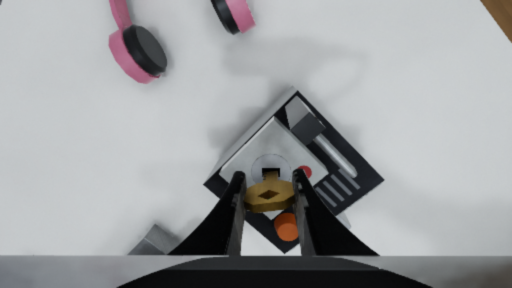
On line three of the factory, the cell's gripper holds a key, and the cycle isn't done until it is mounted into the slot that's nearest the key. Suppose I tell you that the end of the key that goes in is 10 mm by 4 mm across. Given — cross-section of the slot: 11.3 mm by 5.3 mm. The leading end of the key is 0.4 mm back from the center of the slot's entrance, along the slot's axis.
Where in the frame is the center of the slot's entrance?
[271, 172]
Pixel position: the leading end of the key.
[271, 172]
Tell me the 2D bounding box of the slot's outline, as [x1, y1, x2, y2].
[262, 168, 279, 176]
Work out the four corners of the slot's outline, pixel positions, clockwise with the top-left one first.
[262, 168], [279, 168], [279, 176], [263, 176]
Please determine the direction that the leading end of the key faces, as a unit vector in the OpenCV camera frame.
[0.09, -0.21, 0.97]
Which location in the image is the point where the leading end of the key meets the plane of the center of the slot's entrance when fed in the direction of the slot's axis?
[271, 172]
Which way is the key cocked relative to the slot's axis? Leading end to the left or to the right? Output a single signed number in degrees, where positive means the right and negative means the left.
1
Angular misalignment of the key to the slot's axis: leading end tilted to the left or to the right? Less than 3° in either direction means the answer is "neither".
neither
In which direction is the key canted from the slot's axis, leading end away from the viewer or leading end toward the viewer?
away
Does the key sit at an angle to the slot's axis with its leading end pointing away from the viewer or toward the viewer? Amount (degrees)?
6° away
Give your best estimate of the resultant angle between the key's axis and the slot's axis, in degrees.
6
